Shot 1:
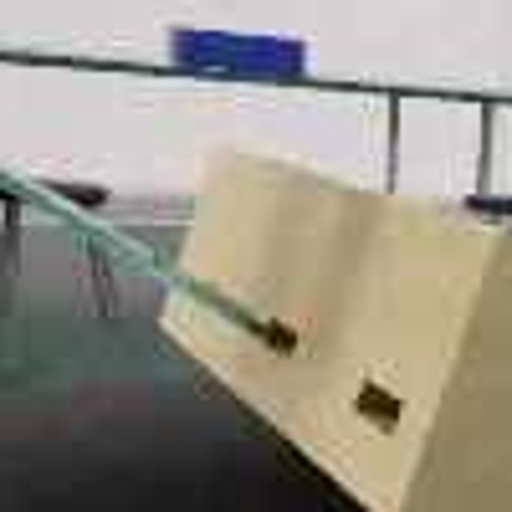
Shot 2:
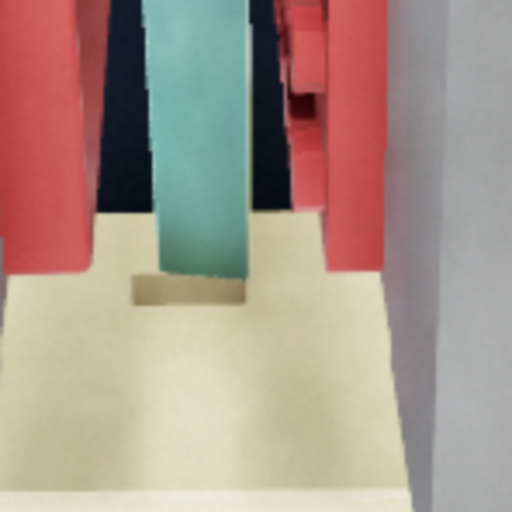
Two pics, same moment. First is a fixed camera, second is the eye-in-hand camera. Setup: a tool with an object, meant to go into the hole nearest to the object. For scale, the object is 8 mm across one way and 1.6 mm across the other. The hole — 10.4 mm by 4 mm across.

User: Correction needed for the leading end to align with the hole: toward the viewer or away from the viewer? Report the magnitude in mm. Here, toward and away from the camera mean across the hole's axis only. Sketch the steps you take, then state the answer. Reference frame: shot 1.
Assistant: Shot 1: leading end at (258, 326), hole at (279, 339)
Shot 2: leading end at (204, 269), hole at (188, 289)
Let g be the gap along the axis, d the offset away from shot 1's camera, and s the offset downward in shot 1
s ≈ -0.9 mm
In shot 1 it looks 3.1 mm out along the axis: 0.92 g + 0.38 d = 3.1
In shot 2 it looks 1.5 mm across the axis (right is positive): 1.0 d - 0.08 s = 1.5
Solving: g = 2.8 mm, d = 1.4 mm
Final answer: Toward, 1.4 mm

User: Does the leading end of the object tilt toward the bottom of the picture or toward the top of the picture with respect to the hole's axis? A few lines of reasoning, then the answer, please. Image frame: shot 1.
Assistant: Leading end at (258, 326)
30 mm back along its center line: (39, 196)
If it were straight, that would be at (12, 257)
The difference has a component of 66.1 px toward the top of the picture
At about 8.74 px/mm, that's 66.1 / 8.74 = 7.6 mm
Its tail end leans asin(7.6 / 30) = 15° that way, so its leading end points toward the bottom of the picture
Final answer: Down

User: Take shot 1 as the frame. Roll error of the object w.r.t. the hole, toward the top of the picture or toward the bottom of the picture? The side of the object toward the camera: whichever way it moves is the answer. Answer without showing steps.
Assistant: Down
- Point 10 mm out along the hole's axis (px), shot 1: (207, 319)
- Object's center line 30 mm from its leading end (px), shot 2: (197, 45)
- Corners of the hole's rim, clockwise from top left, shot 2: (131, 273), (246, 272), (246, 304), (128, 305)
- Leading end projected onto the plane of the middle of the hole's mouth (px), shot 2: (205, 294)
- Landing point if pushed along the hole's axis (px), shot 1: (277, 332)

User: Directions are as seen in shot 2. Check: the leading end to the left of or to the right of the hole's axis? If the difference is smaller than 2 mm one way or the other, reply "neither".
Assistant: neither

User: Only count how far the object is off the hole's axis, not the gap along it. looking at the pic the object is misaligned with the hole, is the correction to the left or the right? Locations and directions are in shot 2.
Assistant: to the left

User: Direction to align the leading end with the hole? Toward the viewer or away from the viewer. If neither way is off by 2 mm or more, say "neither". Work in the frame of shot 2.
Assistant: neither
